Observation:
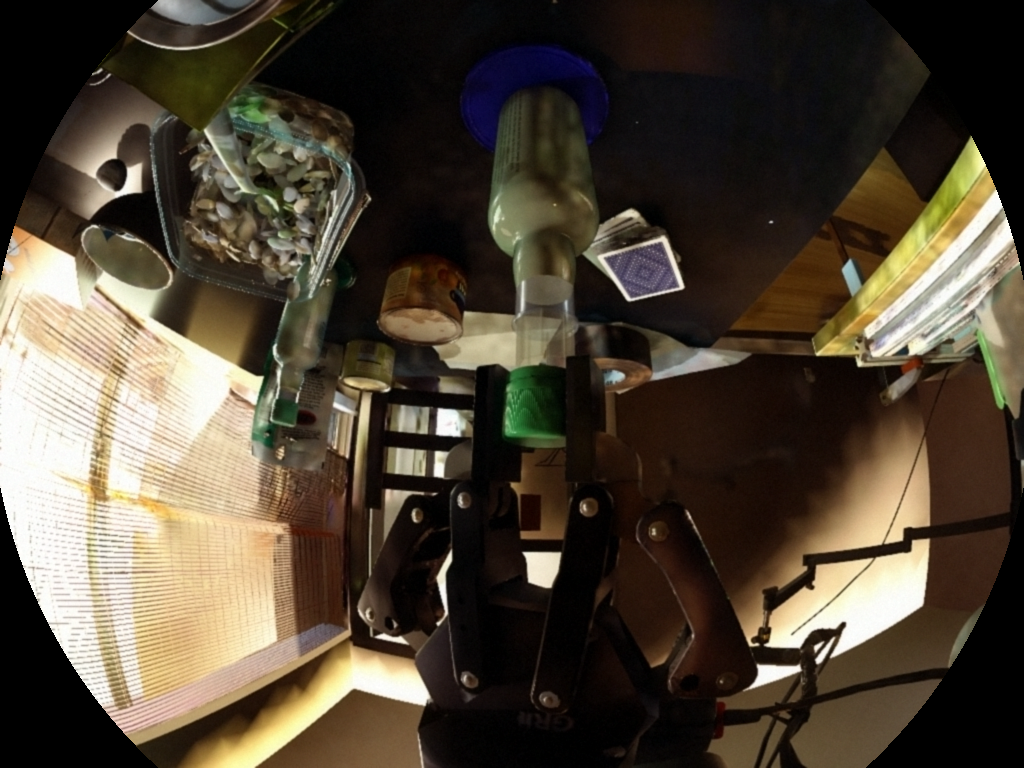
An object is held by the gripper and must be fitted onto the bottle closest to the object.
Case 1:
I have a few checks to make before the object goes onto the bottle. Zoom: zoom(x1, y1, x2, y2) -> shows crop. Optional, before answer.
zoom(490, 300, 640, 450)
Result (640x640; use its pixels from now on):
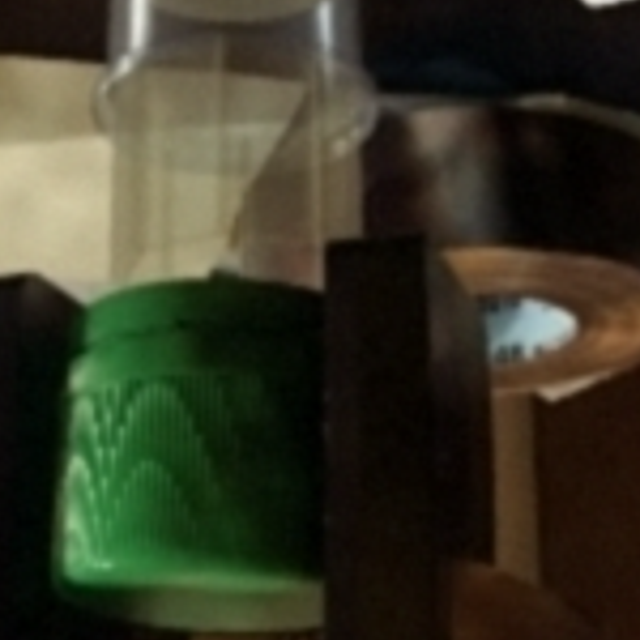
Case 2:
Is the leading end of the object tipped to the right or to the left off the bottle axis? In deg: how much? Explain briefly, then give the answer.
Leading end at (229, 338)
20 mm back along its center line: (219, 591)
If it were straight, that would be at (226, 593)
The difference has a component of 6.5 px to the left
At about 13.43 px/mm, that's 6.5 / 13.43 = 0.5 mm
Its back end leans asin(0.5 / 20) = 1° that way, so its leading end points to the right
Answer: 1° right
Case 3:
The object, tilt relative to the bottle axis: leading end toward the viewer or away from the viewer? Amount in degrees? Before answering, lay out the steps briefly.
If it were straight, the object would be seen about 72° from end-on
It's seen about 69° from end-on
Its back end leans 72 - 69 = 3° toward the viewer, so its leading end points away from the viewer
Answer: 3° away
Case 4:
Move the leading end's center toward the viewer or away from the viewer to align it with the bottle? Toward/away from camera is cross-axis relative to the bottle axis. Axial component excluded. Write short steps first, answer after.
Leading end at (229, 338), bottle at (235, 278)
Gap along the axis ≈ 6.1 mm
Pushed straight on, it lands at (229, 265)
Its miss has a component of 13.2 px toward the viewer
Scale that way ≈ 4.39 px/mm
Offset = 13.2 / 4.39 = 3.0 mm
Answer: away
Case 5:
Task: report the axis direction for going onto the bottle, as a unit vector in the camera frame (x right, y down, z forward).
[0.03, -0.95, 0.30]
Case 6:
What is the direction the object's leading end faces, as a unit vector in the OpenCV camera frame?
[0.06, -0.94, 0.34]
